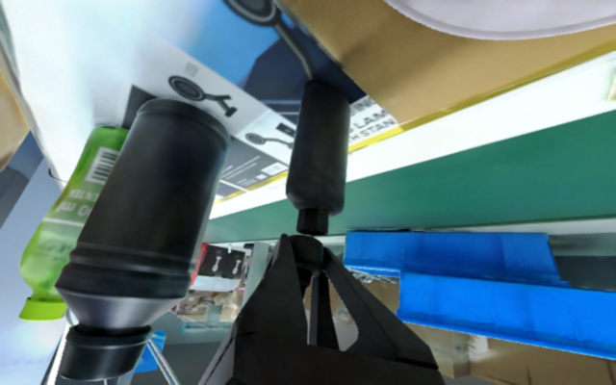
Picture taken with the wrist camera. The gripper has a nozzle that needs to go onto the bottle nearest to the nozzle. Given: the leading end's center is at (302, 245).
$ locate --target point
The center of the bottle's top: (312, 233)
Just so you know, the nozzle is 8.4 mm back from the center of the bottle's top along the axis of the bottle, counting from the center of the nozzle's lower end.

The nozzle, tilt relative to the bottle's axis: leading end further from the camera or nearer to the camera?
Further
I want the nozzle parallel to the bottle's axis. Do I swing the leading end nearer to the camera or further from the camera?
Nearer
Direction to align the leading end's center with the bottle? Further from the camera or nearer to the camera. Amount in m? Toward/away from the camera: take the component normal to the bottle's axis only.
Can't tell exactly from this view: probably between 0.0020 m nearer and 0.0120 m further. I'd look again from closer, or from another side.
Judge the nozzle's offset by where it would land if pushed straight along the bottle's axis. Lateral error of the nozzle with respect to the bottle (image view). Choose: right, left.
Left
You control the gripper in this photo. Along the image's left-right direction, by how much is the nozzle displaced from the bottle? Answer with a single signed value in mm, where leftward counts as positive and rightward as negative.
+5.0 mm
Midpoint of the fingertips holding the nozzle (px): (301, 247)
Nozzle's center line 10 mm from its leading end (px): (300, 260)
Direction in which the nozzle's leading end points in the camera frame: [0.10, -0.75, 0.65]
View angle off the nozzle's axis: 62 degrees
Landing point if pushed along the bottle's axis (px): (304, 231)
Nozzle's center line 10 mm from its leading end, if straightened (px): (300, 261)
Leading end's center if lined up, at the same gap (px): (310, 246)
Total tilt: 20 degrees
